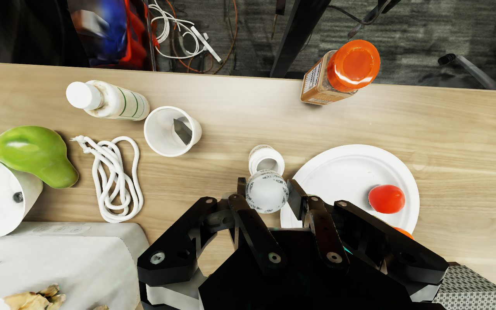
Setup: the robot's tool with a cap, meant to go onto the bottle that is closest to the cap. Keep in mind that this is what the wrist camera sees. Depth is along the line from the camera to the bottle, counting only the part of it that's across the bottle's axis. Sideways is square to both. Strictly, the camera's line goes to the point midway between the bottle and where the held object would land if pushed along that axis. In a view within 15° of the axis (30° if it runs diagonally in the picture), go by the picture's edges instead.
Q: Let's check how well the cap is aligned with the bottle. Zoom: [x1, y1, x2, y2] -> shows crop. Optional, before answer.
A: [220, 140, 320, 240]
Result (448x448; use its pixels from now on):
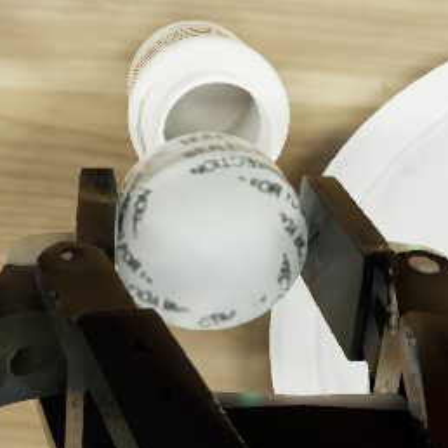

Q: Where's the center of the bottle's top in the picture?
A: (217, 135)

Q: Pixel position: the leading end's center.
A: (201, 211)

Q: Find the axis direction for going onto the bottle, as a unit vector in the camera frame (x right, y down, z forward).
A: [0.00, -0.14, 0.99]

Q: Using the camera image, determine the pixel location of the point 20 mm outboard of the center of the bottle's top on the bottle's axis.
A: (226, 155)

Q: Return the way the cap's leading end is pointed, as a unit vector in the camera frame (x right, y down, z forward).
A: [-0.07, -0.27, 0.96]

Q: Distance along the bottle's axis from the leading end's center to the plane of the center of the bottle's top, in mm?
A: Hard to tell when looking along the axis: about 21 to 42 mm. A look from the side would help.

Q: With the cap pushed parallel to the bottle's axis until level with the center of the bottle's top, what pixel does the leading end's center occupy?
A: (190, 173)

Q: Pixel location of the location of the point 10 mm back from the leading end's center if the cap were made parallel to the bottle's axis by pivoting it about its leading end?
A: (206, 227)

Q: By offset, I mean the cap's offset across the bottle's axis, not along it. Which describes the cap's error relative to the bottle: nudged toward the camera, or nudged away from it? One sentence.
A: It's nudged away from the camera.

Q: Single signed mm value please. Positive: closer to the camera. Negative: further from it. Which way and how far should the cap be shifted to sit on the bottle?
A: 7

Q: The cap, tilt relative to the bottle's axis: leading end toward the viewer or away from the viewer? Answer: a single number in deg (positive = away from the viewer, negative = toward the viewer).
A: -8

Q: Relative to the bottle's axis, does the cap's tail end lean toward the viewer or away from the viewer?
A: away
